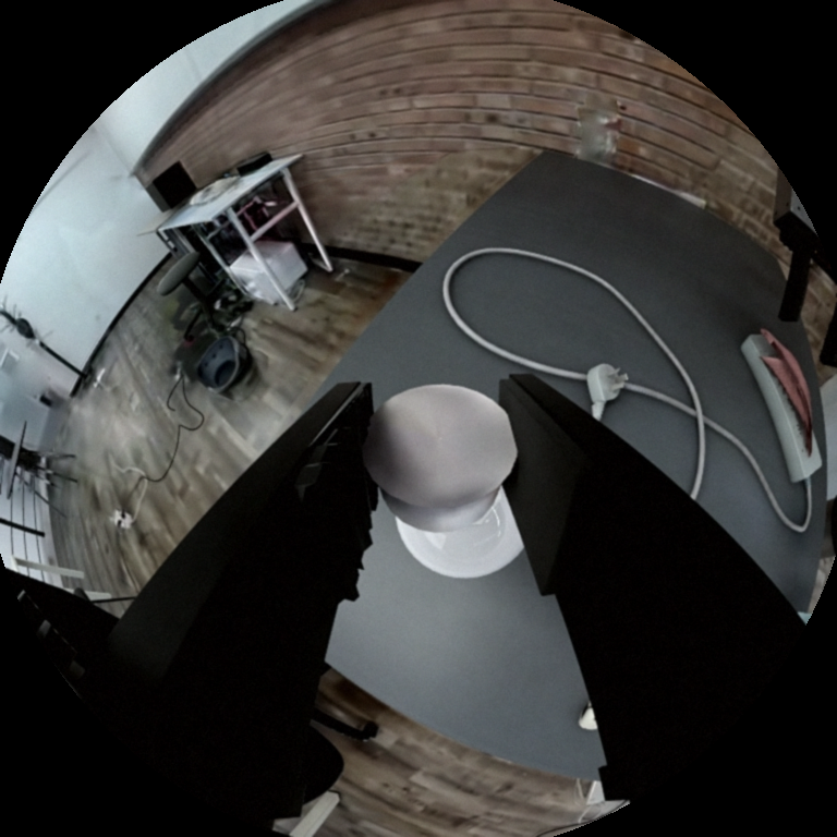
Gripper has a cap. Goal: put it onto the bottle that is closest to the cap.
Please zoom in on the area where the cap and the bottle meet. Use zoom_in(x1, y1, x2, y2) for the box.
zoom_in(340, 360, 560, 580)
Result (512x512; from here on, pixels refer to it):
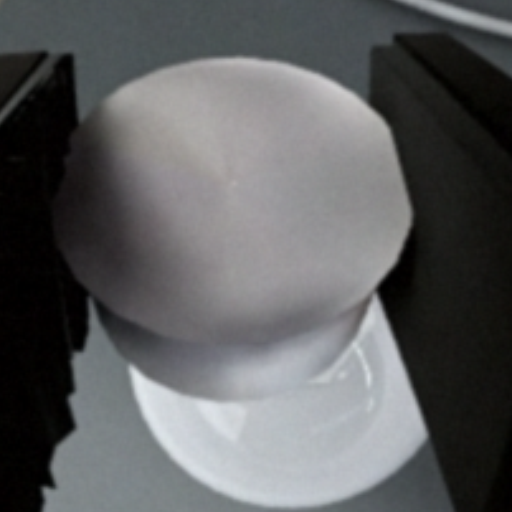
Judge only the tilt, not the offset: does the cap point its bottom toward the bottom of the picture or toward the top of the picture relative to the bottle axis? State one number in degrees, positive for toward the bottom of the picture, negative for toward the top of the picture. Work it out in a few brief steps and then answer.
Bottom at x=232, y=271
10 mm back along its center line: x=231, y=219
If it were straight, that would be at x=221, y=249
The difference has a component of 31.4 px toward the top of the picture
At about 9.61 px/mm, that's 31.4 / 9.61 = 3.3 mm
Its tail end leans asin(3.3 / 10) = 19° that way, so its bottom points toward the bottom of the picture
Answer: 19
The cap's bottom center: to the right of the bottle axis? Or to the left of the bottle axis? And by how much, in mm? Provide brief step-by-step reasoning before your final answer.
Bottom at x=232, y=271, bottle at x=284, y=298
Gap along the axis ≈ 21.2 mm
Pushed straight on, it lands at x=247, y=304
Its miss has a component of 36.4 px left
Scale that way ≈ 7.09 px/mm
Offset = 36.4 / 7.09 = 5.1 mm
Answer: Left, 5.1 mm
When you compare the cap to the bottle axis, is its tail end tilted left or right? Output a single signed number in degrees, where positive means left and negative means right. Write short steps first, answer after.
Bottom at x=232, y=271
10 mm back along its center line: x=231, y=219
If it were straight, that would be at x=221, y=249
The difference has a component of 10.0 px right
At about 9.96 px/mm, that's 10.0 / 9.96 = 1.0 mm
Its tail end leans asin(1.0 / 10) = 6° that way, so its bottom points left
Answer: -6
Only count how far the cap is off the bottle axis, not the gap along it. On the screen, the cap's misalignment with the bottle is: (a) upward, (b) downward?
(b) downward
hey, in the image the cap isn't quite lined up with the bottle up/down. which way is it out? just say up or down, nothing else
down
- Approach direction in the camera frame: [0.17, 0.40, 0.90]
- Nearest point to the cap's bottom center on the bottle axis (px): x=277, y=264
